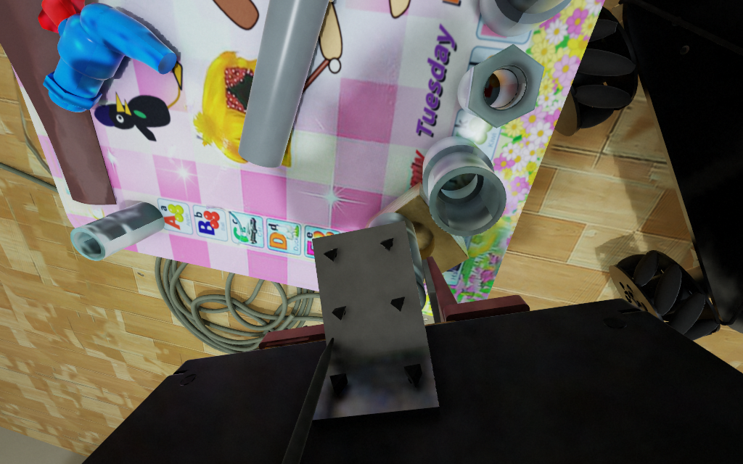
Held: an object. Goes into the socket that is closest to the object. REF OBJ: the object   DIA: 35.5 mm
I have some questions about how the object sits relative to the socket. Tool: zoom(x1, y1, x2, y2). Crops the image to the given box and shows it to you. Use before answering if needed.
zoom(320, 160, 480, 320)
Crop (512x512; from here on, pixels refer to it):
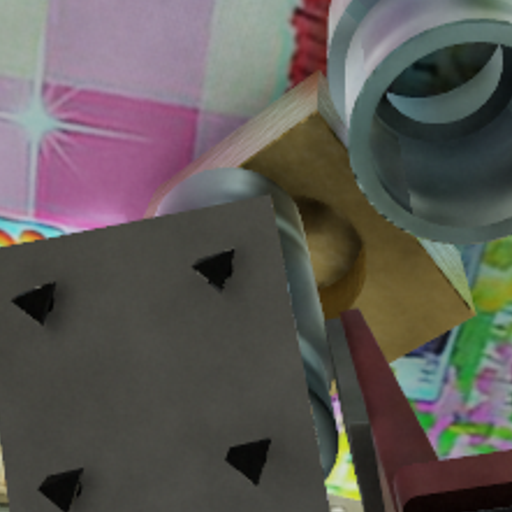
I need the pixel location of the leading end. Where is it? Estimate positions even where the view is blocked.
(226, 237)
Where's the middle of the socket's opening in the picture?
(288, 265)
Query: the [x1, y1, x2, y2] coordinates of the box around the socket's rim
[212, 194, 366, 331]
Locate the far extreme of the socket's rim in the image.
(276, 330)
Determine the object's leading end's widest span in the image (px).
152 px
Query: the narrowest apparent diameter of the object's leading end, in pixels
134 px
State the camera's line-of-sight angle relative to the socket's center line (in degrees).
27°
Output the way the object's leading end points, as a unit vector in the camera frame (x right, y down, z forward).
[0.03, -0.46, 0.89]
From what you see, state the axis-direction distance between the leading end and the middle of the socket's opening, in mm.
3.1 mm
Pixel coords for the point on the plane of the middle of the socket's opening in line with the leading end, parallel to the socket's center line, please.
(228, 231)
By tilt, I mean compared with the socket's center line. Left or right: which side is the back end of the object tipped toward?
Right
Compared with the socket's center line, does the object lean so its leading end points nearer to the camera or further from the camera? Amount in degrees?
Nearer, 2°
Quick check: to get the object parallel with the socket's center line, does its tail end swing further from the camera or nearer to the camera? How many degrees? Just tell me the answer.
Nearer, 2°
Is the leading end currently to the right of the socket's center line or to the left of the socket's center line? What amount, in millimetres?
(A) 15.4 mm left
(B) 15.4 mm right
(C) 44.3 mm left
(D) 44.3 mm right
A
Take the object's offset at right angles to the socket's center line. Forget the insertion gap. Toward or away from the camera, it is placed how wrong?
Too much toward the camera
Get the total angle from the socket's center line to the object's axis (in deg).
8°
